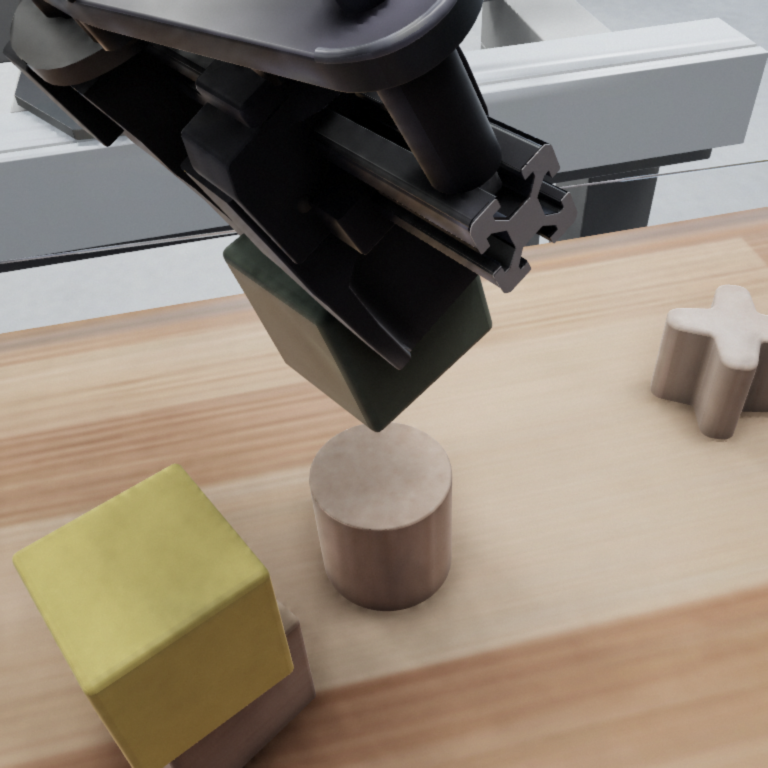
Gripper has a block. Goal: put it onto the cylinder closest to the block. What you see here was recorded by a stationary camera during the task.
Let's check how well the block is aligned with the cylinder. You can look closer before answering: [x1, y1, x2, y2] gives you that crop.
[190, 250, 640, 700]
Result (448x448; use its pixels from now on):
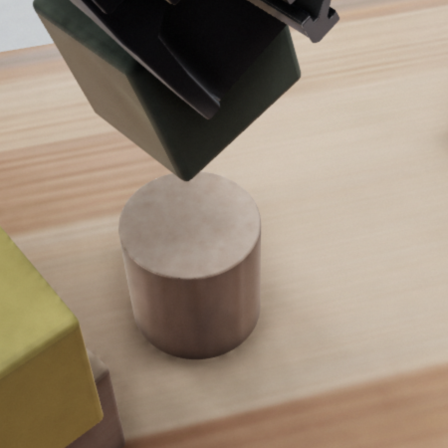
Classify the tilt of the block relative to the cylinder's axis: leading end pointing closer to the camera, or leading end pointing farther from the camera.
farther
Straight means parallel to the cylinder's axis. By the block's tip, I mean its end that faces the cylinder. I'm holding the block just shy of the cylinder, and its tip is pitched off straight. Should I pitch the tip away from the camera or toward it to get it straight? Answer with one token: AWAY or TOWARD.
TOWARD
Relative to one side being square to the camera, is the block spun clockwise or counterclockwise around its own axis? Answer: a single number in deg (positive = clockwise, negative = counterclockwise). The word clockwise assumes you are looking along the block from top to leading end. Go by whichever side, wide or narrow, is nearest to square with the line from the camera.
-23
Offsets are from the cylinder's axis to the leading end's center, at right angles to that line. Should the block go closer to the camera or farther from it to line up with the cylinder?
Closer
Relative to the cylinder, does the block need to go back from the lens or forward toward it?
Forward toward the lens, 1.7 mm.
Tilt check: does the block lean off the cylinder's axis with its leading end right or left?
right
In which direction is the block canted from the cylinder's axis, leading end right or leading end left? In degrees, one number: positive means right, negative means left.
+14
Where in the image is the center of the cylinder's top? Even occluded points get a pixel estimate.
(189, 221)
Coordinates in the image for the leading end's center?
(195, 94)
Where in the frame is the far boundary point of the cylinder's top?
(186, 169)
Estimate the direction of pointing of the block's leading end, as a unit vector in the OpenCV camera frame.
[0.28, 0.59, 0.76]
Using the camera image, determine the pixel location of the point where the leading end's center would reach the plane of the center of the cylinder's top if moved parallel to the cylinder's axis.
(202, 213)
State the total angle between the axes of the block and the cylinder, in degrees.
16 deg
